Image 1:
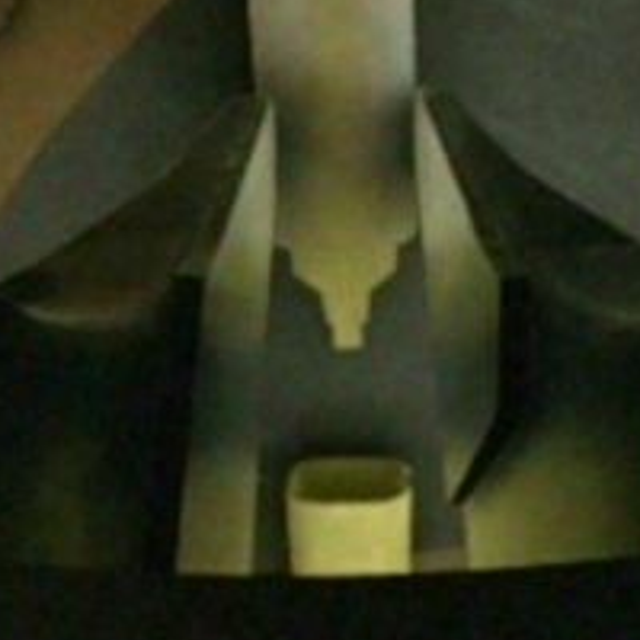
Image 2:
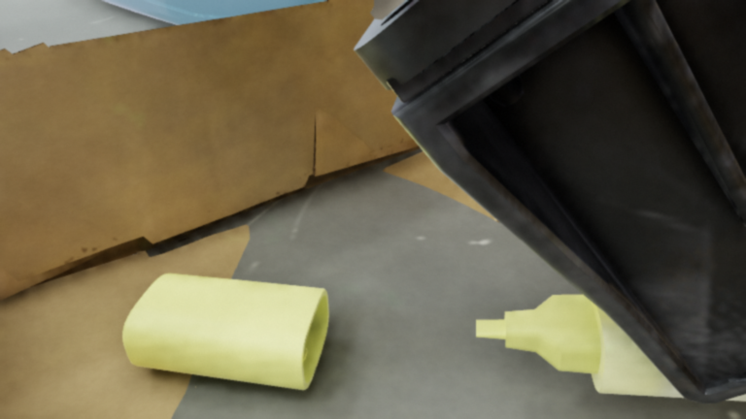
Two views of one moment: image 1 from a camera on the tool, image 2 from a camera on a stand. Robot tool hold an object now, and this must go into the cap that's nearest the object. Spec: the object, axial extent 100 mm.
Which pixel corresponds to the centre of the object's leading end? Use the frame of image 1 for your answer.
(347, 345)

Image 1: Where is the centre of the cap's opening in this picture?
(348, 479)

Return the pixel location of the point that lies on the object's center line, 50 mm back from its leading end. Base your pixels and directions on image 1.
(334, 64)

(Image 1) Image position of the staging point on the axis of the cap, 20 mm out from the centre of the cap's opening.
(346, 393)

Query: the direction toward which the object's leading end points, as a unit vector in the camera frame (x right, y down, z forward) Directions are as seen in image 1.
[0.07, 0.94, 0.33]

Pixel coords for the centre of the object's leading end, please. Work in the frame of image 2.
(475, 328)

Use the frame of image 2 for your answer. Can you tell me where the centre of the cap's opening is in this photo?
(316, 337)

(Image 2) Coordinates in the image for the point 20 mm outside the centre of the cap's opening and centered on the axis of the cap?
(403, 347)

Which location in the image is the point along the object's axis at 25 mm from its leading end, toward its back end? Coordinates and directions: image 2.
(602, 333)

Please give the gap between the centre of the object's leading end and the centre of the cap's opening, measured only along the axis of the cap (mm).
35.2 mm

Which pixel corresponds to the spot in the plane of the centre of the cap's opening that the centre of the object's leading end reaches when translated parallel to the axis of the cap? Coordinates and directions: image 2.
(313, 309)

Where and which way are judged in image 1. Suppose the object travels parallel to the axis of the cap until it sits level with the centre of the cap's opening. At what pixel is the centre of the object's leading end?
(352, 508)

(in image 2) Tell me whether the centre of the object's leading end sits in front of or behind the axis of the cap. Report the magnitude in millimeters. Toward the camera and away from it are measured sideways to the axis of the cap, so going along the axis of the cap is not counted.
In front, 6.8 mm

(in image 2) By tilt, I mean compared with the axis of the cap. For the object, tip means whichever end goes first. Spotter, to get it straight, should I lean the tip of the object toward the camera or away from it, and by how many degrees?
Toward the camera, 4°

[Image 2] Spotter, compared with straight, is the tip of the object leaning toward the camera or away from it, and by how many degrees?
Away from the camera, 4°

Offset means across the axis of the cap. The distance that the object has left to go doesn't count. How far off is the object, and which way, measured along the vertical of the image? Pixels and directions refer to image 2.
5.9 mm toward the top

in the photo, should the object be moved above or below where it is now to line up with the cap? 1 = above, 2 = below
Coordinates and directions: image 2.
2

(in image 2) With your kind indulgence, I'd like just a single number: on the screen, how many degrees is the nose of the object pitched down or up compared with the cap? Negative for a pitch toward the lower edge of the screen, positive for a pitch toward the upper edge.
-4°

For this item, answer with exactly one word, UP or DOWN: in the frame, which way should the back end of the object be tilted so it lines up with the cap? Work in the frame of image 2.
DOWN
